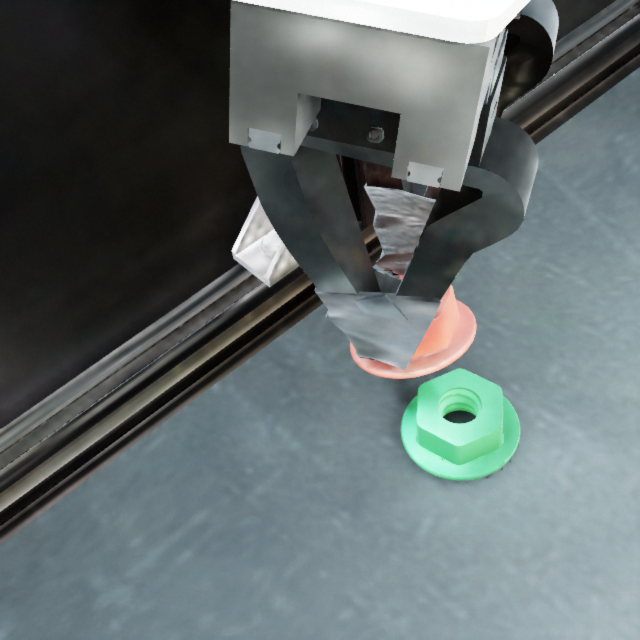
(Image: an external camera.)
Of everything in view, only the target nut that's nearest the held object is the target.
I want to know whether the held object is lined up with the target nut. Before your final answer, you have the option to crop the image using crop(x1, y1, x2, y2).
crop(280, 240, 600, 560)
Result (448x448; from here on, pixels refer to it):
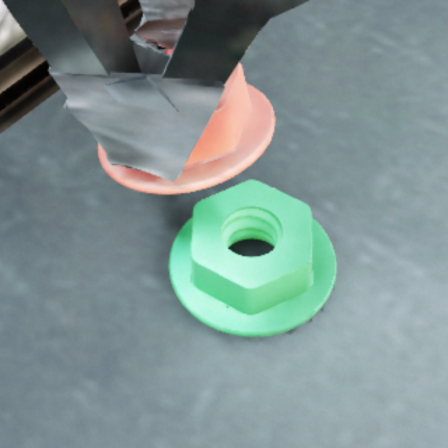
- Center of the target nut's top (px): (250, 230)
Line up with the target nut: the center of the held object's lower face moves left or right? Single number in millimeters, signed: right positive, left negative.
11.7
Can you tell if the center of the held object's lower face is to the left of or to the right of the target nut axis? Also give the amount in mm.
11.7 mm left
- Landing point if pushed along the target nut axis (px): (191, 208)
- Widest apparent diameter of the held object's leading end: 180 px
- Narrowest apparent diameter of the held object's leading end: 108 px
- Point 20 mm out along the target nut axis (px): (249, 169)
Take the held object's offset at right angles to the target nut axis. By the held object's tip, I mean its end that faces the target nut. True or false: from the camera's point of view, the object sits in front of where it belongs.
False
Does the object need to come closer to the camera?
Yes.
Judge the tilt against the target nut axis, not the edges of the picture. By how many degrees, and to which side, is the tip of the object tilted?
9° to the right
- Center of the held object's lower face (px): (186, 136)
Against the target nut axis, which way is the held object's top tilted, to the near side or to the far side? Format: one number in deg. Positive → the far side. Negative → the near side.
13
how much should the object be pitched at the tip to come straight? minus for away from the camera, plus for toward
-13°
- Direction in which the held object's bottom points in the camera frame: [0.26, 0.78, 0.57]
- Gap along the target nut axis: 23.1 mm
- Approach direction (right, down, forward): [0.12, 0.65, 0.75]
